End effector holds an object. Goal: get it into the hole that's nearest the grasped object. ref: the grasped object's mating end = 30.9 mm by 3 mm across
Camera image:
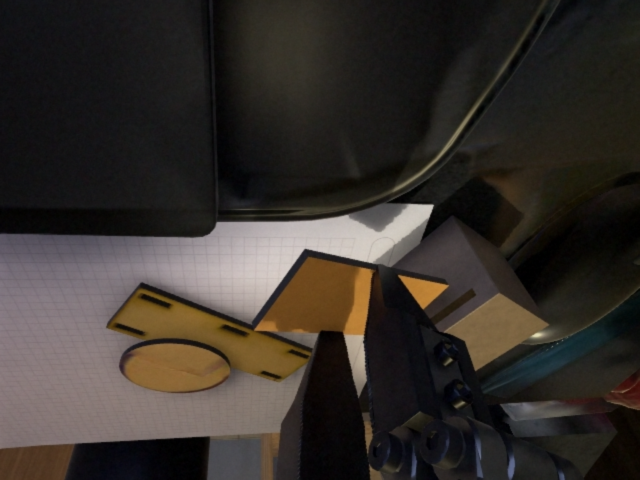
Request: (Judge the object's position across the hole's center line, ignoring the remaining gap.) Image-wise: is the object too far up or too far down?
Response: Too far down
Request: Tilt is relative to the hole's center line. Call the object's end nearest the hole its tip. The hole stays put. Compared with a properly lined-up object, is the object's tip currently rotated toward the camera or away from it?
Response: The tip is rotated 6.4° away from the camera.
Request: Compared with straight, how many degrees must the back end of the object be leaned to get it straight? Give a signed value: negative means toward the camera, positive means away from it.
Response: +6.4°
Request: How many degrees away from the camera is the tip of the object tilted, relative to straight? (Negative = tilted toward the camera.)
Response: 6.4°
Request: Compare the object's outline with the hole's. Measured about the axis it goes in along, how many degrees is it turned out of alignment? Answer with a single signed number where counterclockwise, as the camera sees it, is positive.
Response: +2.5 degrees
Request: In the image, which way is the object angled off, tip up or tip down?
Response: Tip up
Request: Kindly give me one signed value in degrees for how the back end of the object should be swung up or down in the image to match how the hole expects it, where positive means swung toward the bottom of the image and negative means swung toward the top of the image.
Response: -12.6°
